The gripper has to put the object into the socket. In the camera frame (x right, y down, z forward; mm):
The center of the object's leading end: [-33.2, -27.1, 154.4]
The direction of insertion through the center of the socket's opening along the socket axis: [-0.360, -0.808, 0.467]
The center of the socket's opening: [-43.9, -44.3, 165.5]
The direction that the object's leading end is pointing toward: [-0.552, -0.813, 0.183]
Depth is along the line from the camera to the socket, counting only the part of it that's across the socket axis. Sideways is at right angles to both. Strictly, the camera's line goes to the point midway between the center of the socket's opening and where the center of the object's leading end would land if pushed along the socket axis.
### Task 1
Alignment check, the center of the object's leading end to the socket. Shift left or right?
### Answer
left
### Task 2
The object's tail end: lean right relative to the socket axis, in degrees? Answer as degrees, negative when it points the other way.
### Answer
+12.7
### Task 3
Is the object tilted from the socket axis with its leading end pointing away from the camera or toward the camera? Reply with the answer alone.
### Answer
toward
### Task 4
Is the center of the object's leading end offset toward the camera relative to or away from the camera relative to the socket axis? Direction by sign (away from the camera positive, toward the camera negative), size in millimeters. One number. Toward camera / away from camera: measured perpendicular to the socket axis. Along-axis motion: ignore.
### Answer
-1.0
